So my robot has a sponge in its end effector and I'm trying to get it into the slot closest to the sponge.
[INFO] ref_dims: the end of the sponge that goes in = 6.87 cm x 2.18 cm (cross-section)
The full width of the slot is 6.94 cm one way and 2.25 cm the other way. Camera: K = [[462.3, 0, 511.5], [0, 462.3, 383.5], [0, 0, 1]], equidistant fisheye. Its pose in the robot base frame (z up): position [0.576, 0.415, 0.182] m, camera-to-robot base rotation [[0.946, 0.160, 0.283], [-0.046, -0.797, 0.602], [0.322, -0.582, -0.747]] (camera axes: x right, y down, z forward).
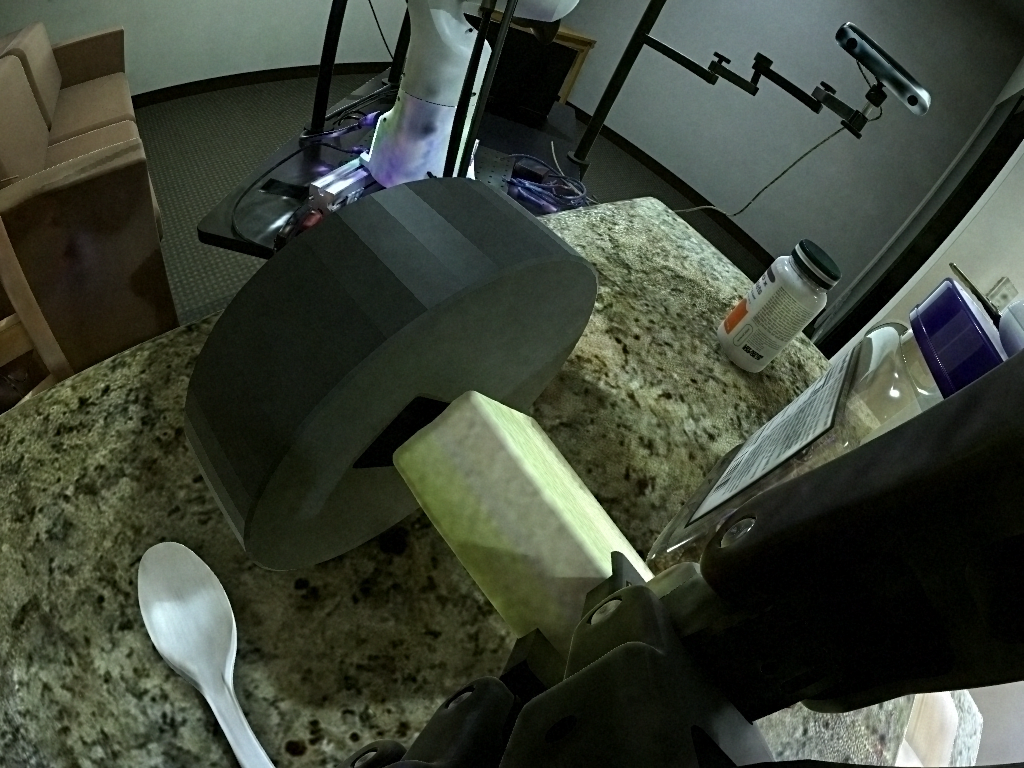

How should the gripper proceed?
Tilt the sponge's rear end 6.4° right, pivoting on its leading end. Shift the sponge 7.9 mm left and 7.6 mm to the far side. Then guide it straight in.

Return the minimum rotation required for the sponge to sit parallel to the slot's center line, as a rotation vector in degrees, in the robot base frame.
[-3, -3, 5]

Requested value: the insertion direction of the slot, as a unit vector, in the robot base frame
[-0.68, 0.74, 0.00]
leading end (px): (476, 429)
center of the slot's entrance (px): (442, 436)
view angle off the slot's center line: 74.4°
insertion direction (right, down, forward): [-0.67, -0.70, 0.25]
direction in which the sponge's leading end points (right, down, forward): [-0.59, -0.77, 0.25]
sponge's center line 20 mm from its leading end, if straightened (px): (529, 487)
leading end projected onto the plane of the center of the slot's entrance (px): (459, 411)
